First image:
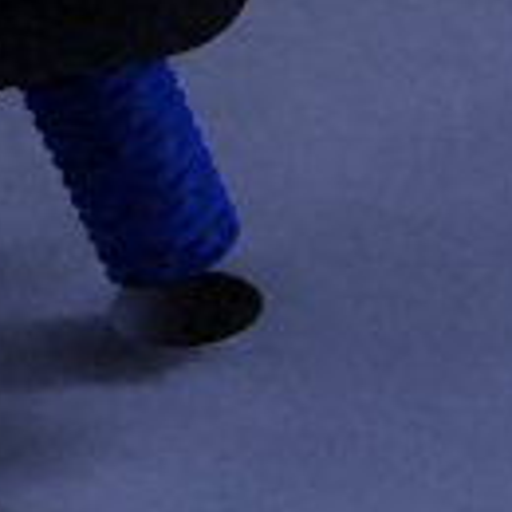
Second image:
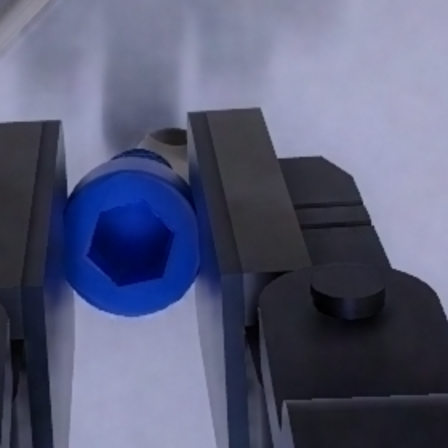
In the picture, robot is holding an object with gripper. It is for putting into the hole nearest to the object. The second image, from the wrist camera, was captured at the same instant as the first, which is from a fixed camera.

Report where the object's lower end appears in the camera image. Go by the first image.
(175, 252)
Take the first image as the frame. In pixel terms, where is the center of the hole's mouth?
(185, 306)
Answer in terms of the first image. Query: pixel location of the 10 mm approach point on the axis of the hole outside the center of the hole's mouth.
(173, 155)
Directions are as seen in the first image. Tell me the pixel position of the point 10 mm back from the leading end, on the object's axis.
(107, 106)
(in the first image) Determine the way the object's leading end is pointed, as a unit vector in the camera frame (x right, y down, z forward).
[0.36, 0.80, 0.48]
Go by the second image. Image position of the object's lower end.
(138, 187)
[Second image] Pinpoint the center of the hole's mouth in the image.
(174, 167)
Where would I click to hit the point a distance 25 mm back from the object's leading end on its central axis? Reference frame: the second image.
(130, 238)
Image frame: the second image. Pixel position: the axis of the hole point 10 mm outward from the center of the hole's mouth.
(172, 213)
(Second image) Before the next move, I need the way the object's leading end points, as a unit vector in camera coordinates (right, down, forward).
[0.05, 0.03, 1.00]
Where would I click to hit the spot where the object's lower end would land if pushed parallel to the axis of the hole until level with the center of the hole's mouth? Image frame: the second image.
(140, 162)
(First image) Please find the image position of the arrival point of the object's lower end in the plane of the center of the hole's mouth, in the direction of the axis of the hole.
(181, 337)
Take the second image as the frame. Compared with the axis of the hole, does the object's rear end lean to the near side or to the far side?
Near side
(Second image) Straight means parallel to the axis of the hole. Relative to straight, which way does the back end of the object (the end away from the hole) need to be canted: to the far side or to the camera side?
Far side
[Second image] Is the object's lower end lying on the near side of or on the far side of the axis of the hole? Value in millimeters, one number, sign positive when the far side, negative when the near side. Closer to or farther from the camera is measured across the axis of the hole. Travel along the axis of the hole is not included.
-0.3
